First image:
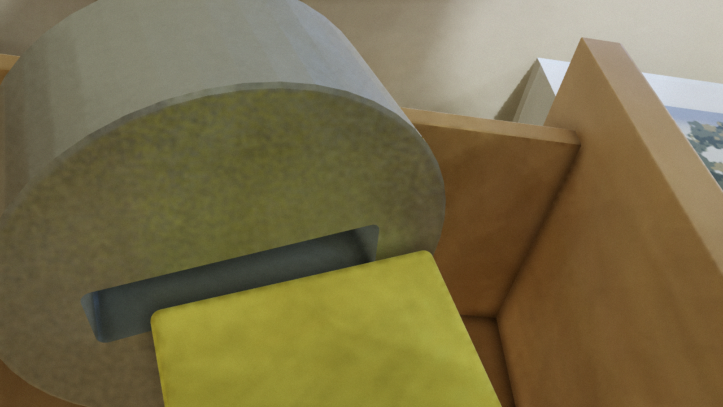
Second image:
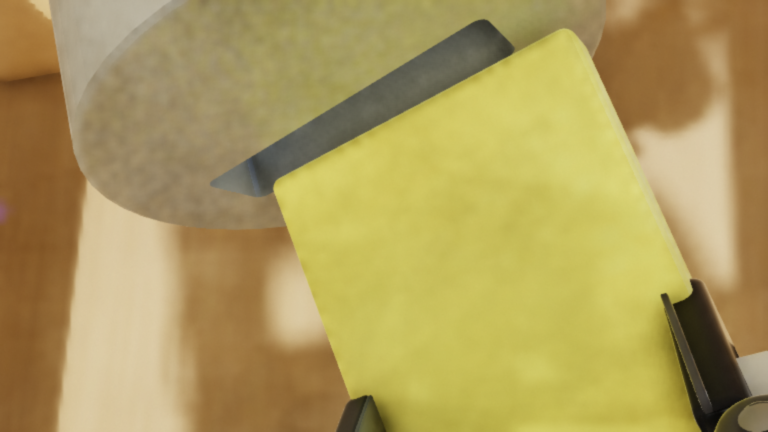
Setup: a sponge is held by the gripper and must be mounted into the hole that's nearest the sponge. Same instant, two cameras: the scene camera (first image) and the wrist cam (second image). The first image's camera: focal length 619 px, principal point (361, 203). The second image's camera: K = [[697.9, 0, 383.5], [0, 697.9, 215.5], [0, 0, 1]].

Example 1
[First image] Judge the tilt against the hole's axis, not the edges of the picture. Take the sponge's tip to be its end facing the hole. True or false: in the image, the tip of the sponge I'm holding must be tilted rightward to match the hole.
False

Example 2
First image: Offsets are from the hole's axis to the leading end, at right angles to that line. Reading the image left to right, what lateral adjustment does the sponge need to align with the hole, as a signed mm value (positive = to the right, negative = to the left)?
-11.5 mm

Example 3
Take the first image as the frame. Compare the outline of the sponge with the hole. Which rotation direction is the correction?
Counterclockwise

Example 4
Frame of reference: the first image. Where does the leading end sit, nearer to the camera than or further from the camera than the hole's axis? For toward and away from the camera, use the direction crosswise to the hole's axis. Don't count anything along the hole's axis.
further

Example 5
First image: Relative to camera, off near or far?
Far

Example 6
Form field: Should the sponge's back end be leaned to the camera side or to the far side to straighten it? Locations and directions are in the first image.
The back end should be leaned 12° to the camera side.

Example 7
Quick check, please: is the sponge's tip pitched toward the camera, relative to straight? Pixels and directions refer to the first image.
Yes
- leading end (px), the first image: (297, 291)
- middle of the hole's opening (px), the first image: (243, 281)
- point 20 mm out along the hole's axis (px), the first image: (265, 346)
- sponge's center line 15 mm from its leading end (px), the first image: (314, 345)
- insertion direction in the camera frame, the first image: [-0.38, -0.66, 0.65]
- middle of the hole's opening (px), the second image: (354, 121)
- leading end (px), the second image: (418, 113)
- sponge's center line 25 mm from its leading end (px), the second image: (463, 221)
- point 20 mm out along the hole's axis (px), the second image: (381, 203)
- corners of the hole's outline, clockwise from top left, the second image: (205, 184), (482, 14), (518, 50), (260, 199)
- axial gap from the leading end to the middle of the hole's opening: 3.8 mm
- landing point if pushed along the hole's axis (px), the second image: (413, 98)
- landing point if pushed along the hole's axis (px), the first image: (292, 280)

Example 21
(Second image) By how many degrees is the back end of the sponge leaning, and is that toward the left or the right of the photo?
3°, toward the right.

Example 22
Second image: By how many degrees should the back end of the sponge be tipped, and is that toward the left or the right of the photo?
3°, toward the left.
